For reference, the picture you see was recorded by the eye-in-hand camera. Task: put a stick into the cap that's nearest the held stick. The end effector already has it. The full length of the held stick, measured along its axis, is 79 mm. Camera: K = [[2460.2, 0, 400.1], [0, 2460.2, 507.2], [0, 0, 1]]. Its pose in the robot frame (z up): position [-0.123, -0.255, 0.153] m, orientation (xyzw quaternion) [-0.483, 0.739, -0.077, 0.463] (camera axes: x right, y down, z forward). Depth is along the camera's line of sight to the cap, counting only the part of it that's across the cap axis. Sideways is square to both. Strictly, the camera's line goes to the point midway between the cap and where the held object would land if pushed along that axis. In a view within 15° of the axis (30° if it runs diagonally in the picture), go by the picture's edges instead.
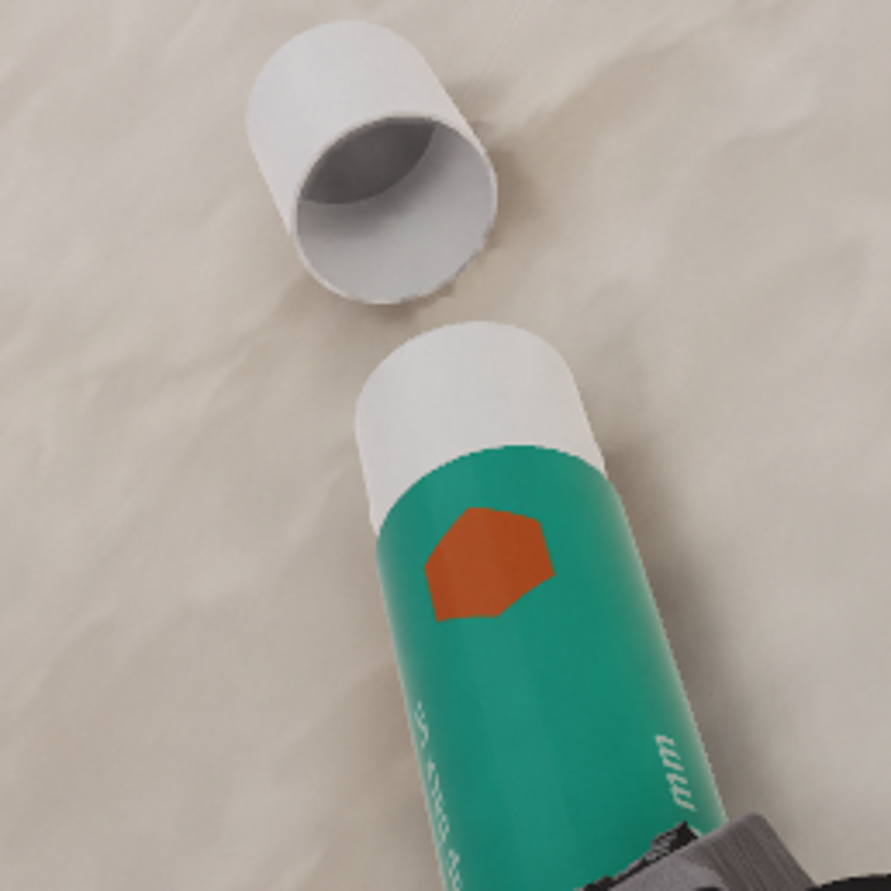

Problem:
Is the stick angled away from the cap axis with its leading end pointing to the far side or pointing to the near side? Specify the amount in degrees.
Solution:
near side, 5 degrees
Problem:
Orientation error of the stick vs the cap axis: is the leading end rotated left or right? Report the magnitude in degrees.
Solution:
right, 8 degrees
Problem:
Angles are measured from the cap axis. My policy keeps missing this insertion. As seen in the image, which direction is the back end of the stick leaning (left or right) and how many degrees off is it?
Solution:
Left, 8 degrees
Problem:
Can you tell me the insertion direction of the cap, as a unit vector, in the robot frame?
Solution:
[0.98, 0.18, 0.00]
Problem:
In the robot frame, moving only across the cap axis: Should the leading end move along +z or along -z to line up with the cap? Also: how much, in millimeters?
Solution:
-z, 1.6 mm
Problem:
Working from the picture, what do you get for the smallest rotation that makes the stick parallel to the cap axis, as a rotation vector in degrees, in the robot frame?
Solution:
[0, 2, 9]
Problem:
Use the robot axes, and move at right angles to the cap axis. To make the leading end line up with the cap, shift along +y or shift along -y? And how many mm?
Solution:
-y, 2.4 mm
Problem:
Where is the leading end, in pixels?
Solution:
[464, 409]
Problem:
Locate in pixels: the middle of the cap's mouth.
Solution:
[394, 209]
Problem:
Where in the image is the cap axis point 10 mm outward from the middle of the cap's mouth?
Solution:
[422, 260]
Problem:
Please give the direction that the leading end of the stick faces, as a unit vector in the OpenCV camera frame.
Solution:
[-0.15, -0.66, 0.74]
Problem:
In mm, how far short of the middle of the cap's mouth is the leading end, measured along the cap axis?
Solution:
34.4 mm
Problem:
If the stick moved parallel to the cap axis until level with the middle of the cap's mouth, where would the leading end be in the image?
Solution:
[364, 216]
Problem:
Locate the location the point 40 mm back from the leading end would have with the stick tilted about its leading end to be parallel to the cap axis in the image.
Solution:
[625, 715]
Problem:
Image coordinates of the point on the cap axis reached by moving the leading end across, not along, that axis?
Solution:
[499, 401]
